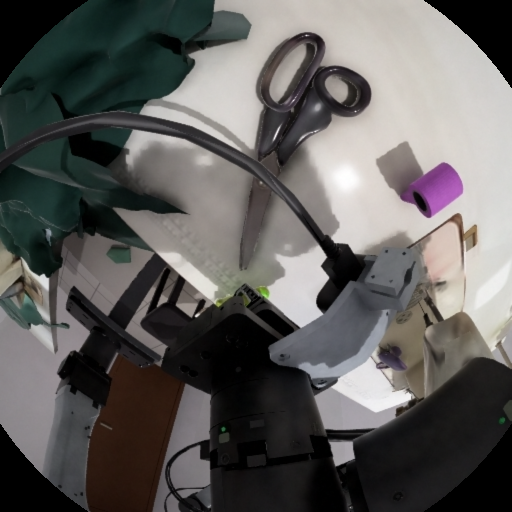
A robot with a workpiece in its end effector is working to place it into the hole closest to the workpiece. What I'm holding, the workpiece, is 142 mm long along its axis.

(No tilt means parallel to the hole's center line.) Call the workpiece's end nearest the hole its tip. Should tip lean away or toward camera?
away
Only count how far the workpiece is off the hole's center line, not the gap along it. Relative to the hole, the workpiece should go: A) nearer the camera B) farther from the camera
A
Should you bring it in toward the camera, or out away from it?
In toward the camera
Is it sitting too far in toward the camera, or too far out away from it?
Too far out away from it
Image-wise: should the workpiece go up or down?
Down
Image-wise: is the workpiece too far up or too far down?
Too far up
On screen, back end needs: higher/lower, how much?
Lower, 8.5°
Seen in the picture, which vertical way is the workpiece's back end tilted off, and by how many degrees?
Up, 8.5°
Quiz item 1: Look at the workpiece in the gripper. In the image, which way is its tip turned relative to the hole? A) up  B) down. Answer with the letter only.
B
